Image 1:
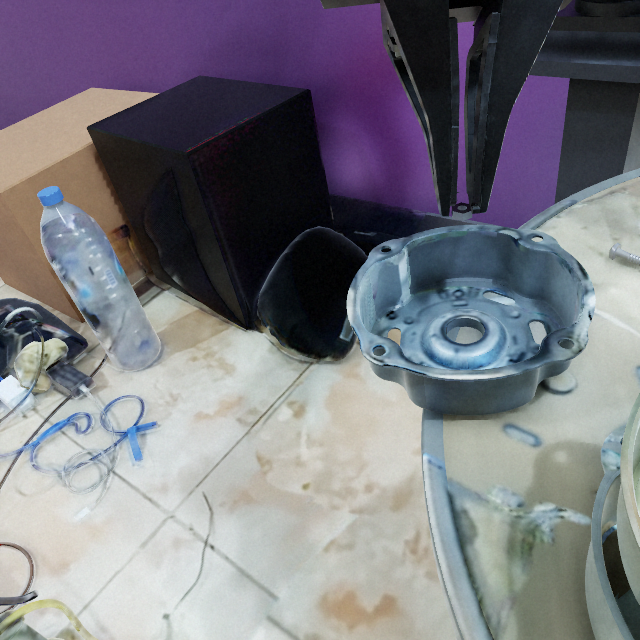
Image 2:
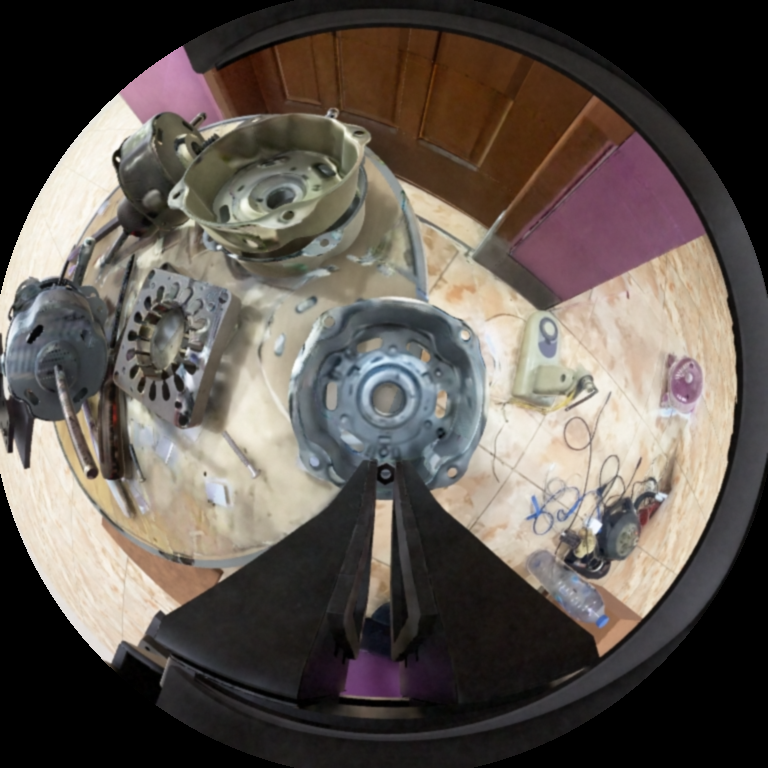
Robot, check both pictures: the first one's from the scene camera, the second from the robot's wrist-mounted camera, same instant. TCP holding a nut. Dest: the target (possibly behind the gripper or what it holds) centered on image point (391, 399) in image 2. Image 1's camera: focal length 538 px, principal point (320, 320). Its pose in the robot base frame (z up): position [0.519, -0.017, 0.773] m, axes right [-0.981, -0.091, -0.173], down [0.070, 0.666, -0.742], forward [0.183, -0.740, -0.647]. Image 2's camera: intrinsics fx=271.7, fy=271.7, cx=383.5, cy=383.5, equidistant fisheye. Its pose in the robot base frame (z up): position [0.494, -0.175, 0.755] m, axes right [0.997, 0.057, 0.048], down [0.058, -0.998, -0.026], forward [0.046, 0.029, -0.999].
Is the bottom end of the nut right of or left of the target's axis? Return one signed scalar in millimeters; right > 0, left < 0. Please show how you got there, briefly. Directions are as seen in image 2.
Leading end at (385, 471), target at (391, 399)
Gap along the axis ≈ 16.2 mm
Pushed straight in, it lands at (383, 460)
Its miss has a component of 7.5 px left
Scale that way ≈ 2.37 px/mm
Offset = 7.5 / 2.37 = 3.2 mm
=> -3.2

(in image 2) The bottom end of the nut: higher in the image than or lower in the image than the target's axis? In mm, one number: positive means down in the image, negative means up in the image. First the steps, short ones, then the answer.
Leading end at (385, 471), target at (391, 399)
Gap along the axis ≈ 16.2 mm
Pushed straight in, it lands at (383, 460)
Its miss has a component of 61.7 px down in the image
Scale that way ≈ 2.34 px/mm
Offset = 61.7 / 2.34 = 26.4 mm
=> 26.4

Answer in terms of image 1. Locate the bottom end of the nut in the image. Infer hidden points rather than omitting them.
(461, 215)

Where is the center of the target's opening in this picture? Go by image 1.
(464, 290)

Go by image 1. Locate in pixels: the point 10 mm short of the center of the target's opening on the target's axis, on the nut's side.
(464, 268)

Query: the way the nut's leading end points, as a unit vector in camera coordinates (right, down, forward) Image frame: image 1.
[0.11, 0.75, 0.65]

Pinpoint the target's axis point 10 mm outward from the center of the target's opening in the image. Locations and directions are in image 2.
(393, 399)

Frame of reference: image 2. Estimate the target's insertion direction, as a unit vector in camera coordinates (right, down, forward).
[-0.05, 0.03, 1.00]

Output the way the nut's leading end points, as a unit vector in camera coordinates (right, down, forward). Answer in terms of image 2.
[0.02, 0.03, 1.00]

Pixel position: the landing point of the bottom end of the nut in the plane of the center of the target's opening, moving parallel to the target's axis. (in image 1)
(461, 249)

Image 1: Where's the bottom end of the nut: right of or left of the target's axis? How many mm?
left, 1.1 mm

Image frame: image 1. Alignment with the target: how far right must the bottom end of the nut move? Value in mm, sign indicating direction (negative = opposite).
1.1
